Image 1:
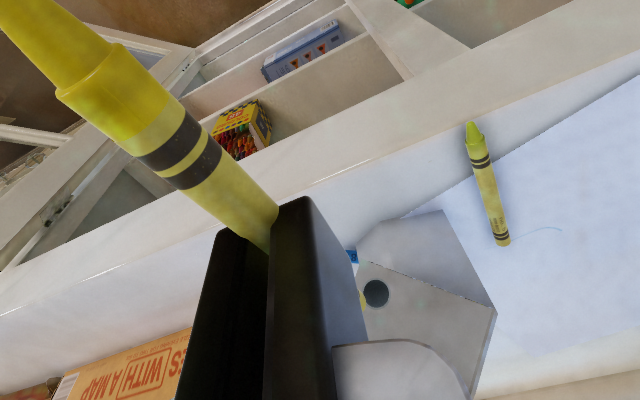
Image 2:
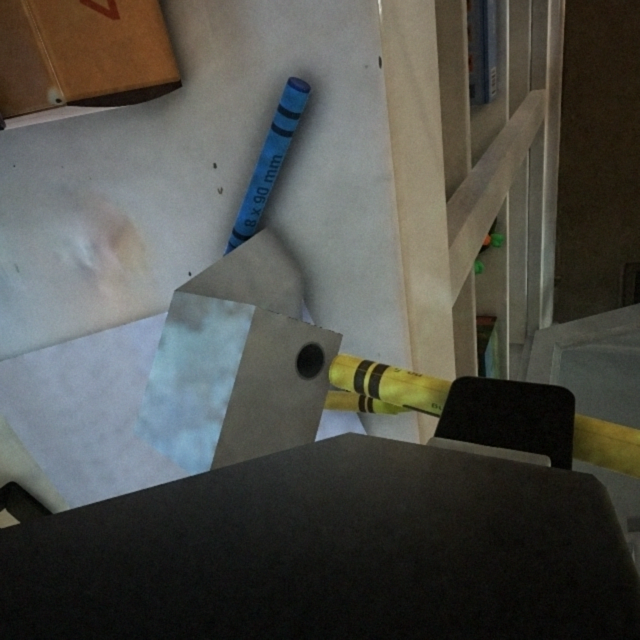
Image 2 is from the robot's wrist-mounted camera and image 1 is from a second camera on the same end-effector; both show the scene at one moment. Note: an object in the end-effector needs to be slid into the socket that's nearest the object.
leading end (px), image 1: x=353, y=303
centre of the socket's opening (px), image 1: x=375, y=293
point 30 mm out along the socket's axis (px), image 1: x=336, y=284
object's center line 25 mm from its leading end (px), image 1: x=321, y=274
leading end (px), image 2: x=337, y=369
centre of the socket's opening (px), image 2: x=310, y=361
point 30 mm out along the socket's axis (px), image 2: x=395, y=384
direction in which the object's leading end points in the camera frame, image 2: [-0.80, -0.18, 0.57]
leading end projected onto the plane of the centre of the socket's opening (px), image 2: x=298, y=358
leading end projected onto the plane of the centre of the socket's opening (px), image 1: x=371, y=306
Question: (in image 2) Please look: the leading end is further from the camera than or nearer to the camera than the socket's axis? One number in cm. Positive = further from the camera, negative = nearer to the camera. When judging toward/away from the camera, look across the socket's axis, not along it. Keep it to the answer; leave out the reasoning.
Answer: -0.44
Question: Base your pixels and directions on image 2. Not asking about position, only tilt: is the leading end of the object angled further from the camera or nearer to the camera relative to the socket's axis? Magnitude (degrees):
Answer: 13 deg nearer
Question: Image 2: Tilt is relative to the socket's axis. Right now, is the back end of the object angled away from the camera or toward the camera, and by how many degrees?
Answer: Away from the camera, 13 degrees
